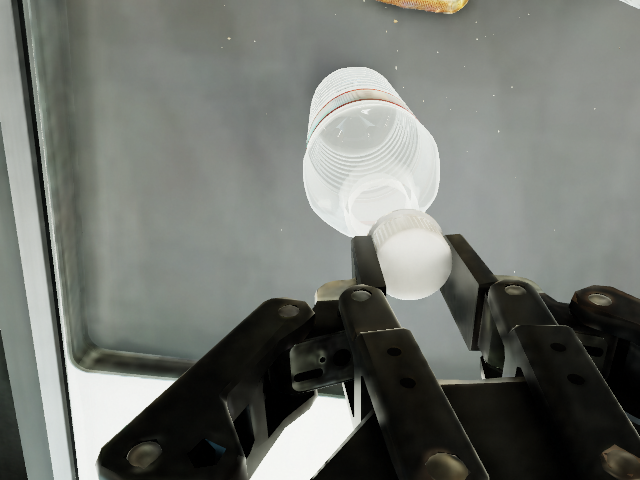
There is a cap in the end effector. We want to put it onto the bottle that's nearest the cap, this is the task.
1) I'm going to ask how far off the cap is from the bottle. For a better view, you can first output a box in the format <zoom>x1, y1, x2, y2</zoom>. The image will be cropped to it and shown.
<zoom>320, 110, 520, 310</zoom>
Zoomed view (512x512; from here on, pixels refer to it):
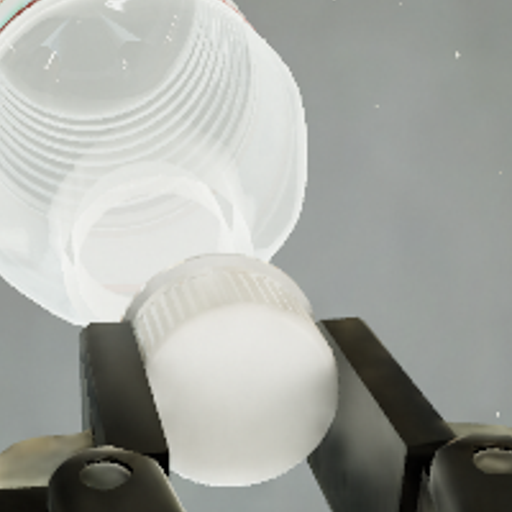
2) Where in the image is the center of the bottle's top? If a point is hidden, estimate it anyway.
[155, 267]
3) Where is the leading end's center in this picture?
[214, 346]
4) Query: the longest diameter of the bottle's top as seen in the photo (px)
161
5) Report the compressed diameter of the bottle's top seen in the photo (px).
146
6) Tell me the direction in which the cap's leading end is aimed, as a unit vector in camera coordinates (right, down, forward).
[-0.04, -0.40, 0.91]
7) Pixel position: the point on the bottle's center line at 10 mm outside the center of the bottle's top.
[162, 297]
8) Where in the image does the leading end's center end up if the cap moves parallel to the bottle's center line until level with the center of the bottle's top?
[205, 317]
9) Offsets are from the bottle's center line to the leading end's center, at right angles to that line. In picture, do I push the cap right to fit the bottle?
No
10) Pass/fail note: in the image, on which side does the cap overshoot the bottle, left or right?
Right
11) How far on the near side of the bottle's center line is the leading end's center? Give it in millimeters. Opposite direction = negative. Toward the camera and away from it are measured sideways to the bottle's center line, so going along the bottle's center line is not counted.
-9.3
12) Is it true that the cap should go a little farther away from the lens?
No
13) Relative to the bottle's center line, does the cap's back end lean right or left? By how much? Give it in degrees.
4° right
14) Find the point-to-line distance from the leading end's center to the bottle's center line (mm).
10.5
